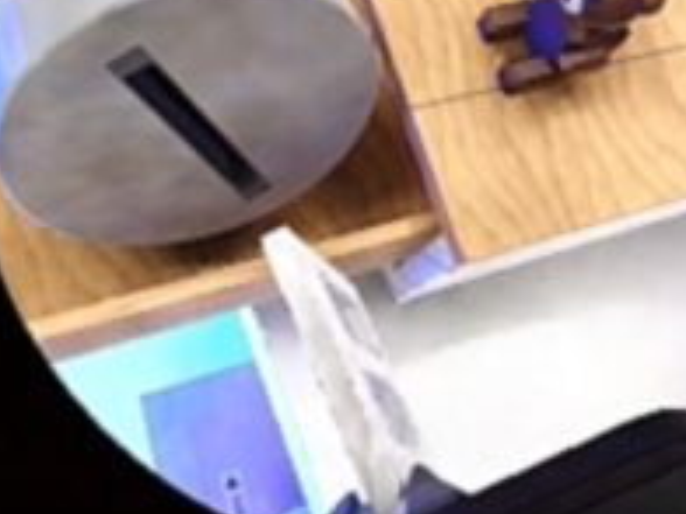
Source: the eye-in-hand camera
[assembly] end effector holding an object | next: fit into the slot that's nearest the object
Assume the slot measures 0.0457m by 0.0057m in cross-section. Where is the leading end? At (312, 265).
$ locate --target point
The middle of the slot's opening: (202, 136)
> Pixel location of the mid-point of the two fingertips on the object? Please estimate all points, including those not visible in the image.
(399, 502)

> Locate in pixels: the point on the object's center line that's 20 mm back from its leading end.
(352, 356)

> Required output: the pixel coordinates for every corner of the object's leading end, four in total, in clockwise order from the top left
(258, 238), (284, 224), (354, 285), (334, 295)

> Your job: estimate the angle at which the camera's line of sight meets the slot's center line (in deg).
52.2

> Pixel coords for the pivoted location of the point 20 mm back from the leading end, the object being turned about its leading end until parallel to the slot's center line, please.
(350, 354)

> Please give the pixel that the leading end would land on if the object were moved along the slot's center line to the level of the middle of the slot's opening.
(271, 165)

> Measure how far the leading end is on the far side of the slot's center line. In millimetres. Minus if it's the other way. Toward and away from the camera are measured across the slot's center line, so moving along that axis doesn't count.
17.5

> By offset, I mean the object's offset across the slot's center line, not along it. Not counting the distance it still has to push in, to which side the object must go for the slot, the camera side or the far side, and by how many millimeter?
To the camera side, 17.5 mm.

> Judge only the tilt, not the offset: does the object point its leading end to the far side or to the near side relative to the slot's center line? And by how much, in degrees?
4.7° to the near side

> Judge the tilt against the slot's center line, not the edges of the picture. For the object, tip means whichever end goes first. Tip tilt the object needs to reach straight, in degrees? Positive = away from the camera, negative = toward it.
+4.7°

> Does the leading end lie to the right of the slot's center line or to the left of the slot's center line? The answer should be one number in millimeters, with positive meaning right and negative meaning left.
10.6

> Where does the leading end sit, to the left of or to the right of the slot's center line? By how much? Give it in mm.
10.6 mm right

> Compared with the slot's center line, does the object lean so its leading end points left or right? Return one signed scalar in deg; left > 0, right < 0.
1.1

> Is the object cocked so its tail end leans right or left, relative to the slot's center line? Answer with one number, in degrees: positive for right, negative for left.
1.1
